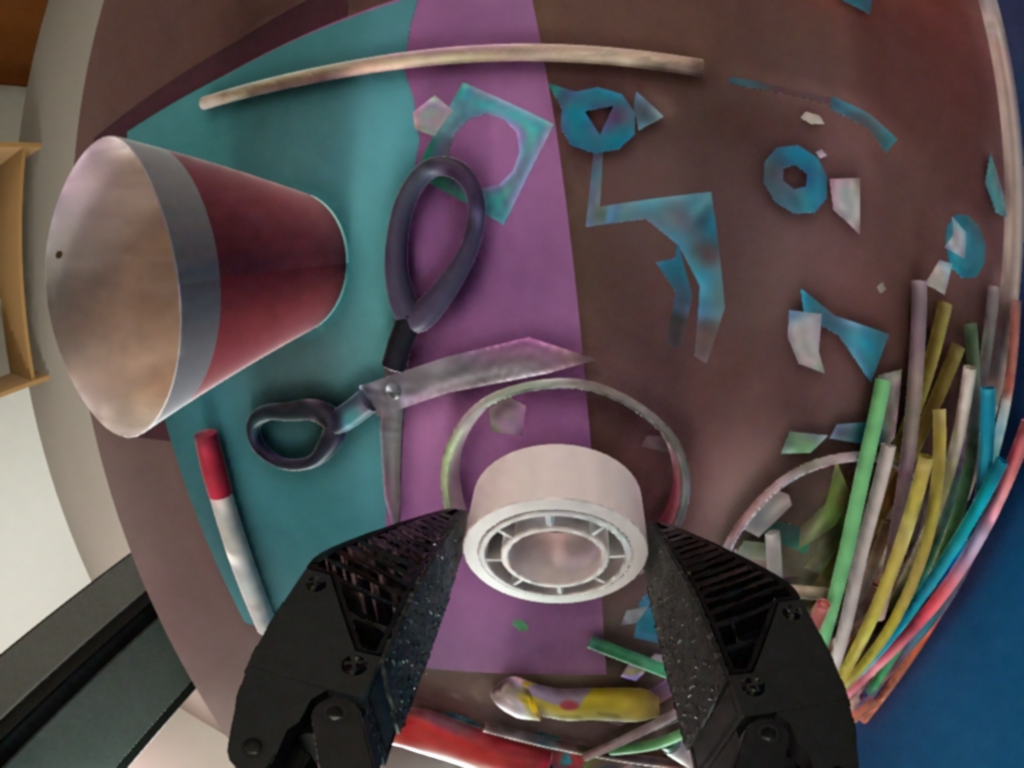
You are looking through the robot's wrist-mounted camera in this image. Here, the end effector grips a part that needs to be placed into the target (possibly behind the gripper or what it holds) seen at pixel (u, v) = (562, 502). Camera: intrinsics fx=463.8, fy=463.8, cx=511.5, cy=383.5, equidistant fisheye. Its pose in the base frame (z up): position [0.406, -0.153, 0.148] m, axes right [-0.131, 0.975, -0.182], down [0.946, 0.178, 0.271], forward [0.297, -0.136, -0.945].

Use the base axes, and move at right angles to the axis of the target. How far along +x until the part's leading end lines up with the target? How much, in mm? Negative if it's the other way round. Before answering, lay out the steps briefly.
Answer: Move right ≈ 1.4 mm, along [-0.03, 1.00, 0.00]
Move to the far side ≈ 5.6 mm, along [1.00, 0.03, 0.00]
x: 1.4 × -0.03 + 5.6 × 1.0 = 5.6 mm
So: 5.6
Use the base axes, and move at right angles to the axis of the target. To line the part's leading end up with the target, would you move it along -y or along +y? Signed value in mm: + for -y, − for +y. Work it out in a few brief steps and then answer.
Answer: Move right ≈ 1.4 mm, along [-0.03, 1.00, 0.00]
Move to the far side ≈ 5.6 mm, along [1.00, 0.03, 0.00]
y: 1.4 × 1.0 + 5.6 × 0.03 = 1.6 mm
So: -1.6
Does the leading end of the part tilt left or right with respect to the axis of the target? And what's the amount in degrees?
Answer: left, 6 deg
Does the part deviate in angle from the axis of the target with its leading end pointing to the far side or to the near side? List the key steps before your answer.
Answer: Leading end at (557, 506)
20 mm back along its center line: (555, 559)
If it were straight, that would be at (550, 543)
The difference has a component of 17.1 px to the far side
At about 2.86 px/mm, that's 17.1 / 2.86 = 6.0 mm
Its rear end leans asin(6.0 / 20) = 17° that way, so its leading end points to the near side
So: near side
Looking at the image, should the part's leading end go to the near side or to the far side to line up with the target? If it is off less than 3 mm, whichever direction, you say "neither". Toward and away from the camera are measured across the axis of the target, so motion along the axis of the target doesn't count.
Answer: far side
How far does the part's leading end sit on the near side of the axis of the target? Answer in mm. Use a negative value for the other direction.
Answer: 5.6
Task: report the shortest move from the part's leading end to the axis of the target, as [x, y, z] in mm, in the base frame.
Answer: [5.6, 1.5, 0.0]
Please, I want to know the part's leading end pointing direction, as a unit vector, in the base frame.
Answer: [-0.30, -0.12, -0.95]
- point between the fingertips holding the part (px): (555, 520)
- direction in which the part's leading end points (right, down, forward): [0.10, -0.56, 0.82]
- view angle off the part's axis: 49 deg
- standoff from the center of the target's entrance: 12.3 mm
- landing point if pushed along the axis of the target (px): (560, 487)
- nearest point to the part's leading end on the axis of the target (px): (558, 521)
